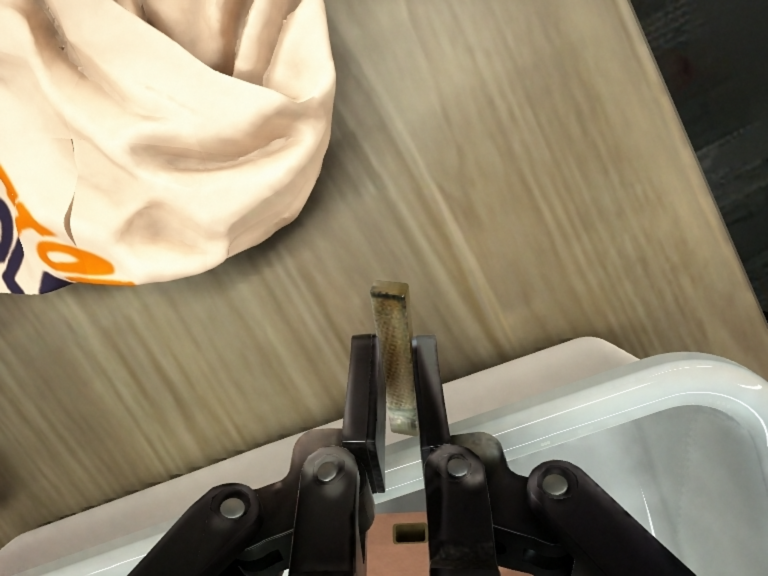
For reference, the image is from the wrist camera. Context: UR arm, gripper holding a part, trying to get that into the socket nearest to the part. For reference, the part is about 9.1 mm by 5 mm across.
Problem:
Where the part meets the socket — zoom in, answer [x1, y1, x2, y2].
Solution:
[270, 280, 540, 550]
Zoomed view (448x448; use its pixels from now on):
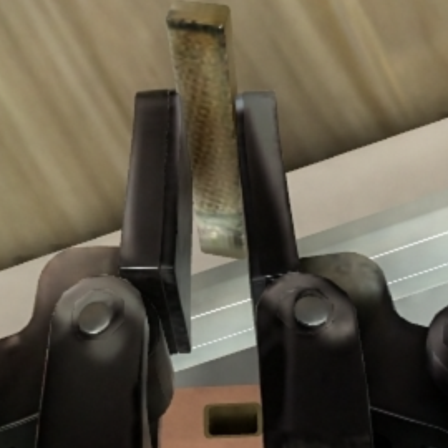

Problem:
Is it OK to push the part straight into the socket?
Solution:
No. Tilt the part's tail end 8 deg farther from the camera, pivoting on its leading end. Roll it 15 deg counterclockwise, as seen from its tail end. Move the part 2 mm left and 2 mm farther from the camera. Then guide it straight in.

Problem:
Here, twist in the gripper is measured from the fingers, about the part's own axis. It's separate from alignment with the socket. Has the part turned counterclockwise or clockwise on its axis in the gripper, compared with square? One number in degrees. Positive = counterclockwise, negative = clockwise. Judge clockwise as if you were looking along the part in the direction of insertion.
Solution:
-14

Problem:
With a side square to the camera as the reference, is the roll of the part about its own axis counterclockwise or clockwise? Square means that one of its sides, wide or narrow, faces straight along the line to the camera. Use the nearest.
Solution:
clockwise
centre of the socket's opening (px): (232, 420)
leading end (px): (225, 246)
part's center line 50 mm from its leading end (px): (203, 60)
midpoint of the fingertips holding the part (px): (212, 127)
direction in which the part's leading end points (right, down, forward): [0.10, 0.75, 0.66]
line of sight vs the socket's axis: 32 deg
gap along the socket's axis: 60 mm
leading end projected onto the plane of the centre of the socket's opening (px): (241, 429)
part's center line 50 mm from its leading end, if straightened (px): (207, 32)
